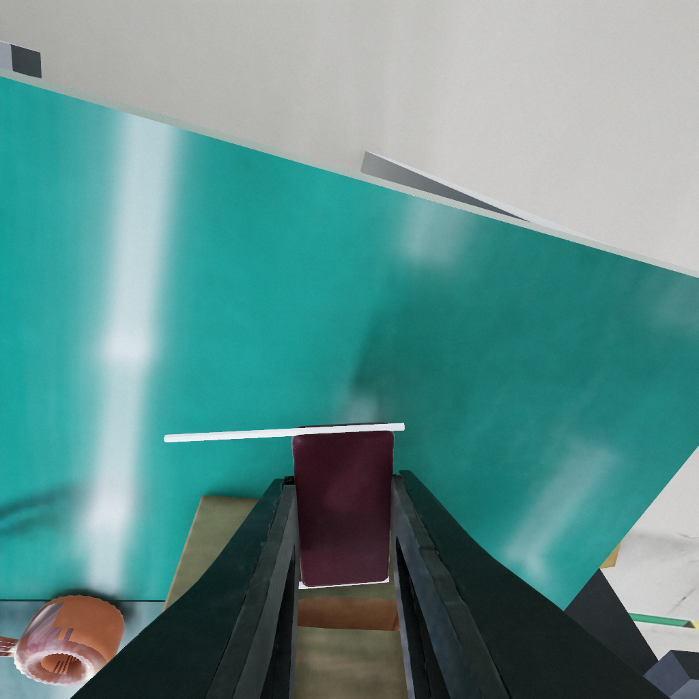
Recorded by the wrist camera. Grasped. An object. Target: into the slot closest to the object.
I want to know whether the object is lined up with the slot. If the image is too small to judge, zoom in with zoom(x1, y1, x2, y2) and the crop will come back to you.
zoom(120, 319, 500, 699)
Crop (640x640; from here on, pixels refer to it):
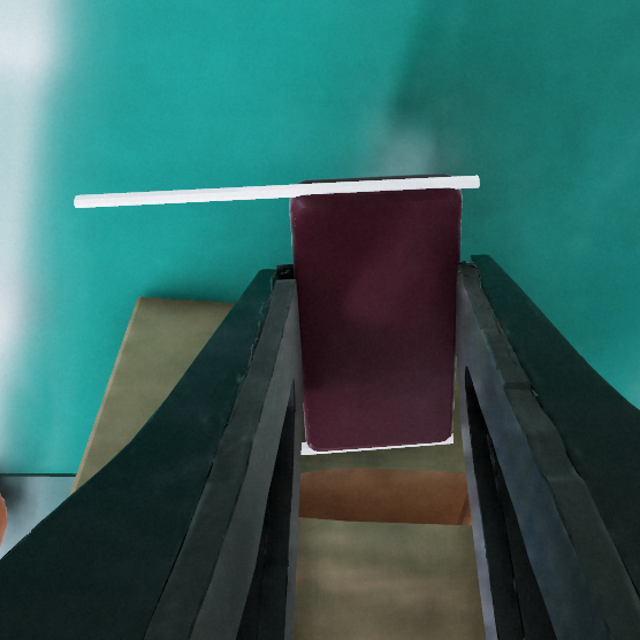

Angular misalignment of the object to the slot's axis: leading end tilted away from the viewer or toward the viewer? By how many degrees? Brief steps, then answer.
Leading end at (301, 451)
30 mm back along its center line: (289, 276)
If it were straight, that would be at (322, 303)
The difference has a component of 25.5 px away from the viewer
At about 5.89 px/mm, that's 25.5 / 5.89 = 4.3 mm
Its tail end leans asin(4.3 / 30) = 8° that way, so its leading end points toward the viewer
=> 8 degrees toward

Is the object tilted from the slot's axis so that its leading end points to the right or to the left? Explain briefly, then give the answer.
Leading end at (301, 451)
30 mm back along its center line: (289, 276)
If it were straight, that would be at (322, 303)
The difference has a component of 39.3 px to the left
At about 7.7 px/mm, that's 39.3 / 7.7 = 5.1 mm
Its tail end leans asin(5.1 / 30) = 10° that way, so its leading end points to the right
=> Right

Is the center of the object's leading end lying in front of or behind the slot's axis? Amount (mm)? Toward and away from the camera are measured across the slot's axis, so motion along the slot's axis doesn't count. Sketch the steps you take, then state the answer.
Leading end at (301, 451), slot at (335, 492)
Gap along the axis ≈ 11.7 mm
Pushed straight in, it lands at (294, 499)
Its miss has a component of 12.9 px toward the viewer
Scale that way ≈ 6.59 px/mm
Offset = 12.9 / 6.59 = 2.0 mm
=> 2.0 mm in front
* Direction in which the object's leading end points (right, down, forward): [0.02, 0.95, 0.31]
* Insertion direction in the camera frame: [-0.15, 0.88, 0.45]
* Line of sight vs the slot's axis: 31 degrees
